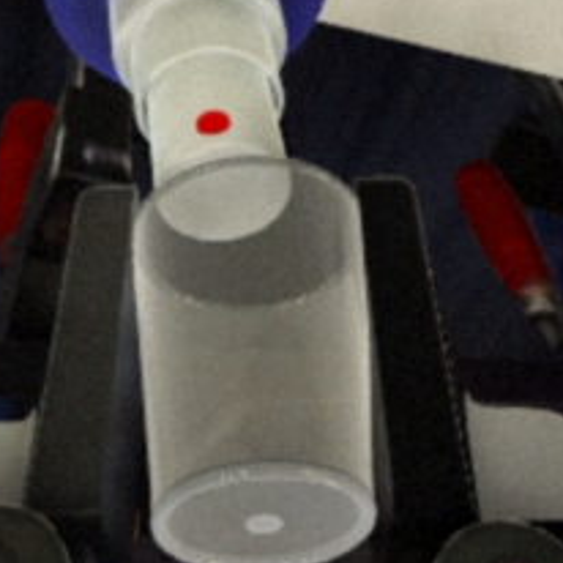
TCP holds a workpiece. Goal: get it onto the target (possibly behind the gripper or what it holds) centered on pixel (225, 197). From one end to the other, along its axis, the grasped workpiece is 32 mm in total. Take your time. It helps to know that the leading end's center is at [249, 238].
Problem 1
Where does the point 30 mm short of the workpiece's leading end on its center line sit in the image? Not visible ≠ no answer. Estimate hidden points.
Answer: [263, 510]
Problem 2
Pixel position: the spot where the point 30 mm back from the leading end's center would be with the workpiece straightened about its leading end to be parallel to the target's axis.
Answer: [299, 504]
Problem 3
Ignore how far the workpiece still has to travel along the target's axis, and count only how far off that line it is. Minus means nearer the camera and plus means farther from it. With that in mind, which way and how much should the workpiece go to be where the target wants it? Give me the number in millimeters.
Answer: +7.0 mm
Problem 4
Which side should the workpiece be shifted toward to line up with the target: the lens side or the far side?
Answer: the far side
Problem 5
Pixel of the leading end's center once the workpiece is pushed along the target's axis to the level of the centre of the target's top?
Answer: [234, 155]
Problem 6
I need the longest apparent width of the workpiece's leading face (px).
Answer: 234 px
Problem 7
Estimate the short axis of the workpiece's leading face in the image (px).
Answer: 154 px
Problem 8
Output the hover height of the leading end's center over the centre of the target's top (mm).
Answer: 13.6 mm
